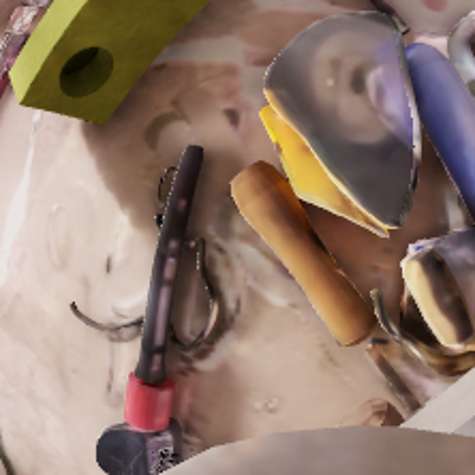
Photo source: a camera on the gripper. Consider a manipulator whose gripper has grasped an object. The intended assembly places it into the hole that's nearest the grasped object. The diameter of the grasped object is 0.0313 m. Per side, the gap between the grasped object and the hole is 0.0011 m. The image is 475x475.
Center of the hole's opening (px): (86, 72)
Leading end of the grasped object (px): (352, 421)
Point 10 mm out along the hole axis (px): (91, 81)
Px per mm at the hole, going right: 1.8
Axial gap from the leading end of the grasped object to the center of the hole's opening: 231 mm
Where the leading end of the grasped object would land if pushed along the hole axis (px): (97, 65)

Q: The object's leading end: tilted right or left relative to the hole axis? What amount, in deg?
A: 5° left

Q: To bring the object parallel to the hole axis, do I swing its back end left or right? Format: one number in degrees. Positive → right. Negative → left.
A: -5

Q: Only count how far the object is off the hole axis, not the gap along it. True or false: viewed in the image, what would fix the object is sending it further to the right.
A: False

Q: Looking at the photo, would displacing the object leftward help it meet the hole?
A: Yes

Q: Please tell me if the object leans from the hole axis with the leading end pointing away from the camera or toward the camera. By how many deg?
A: 16° toward

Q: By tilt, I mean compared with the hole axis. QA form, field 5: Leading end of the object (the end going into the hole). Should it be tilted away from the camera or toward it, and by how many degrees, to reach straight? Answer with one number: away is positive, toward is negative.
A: 16°
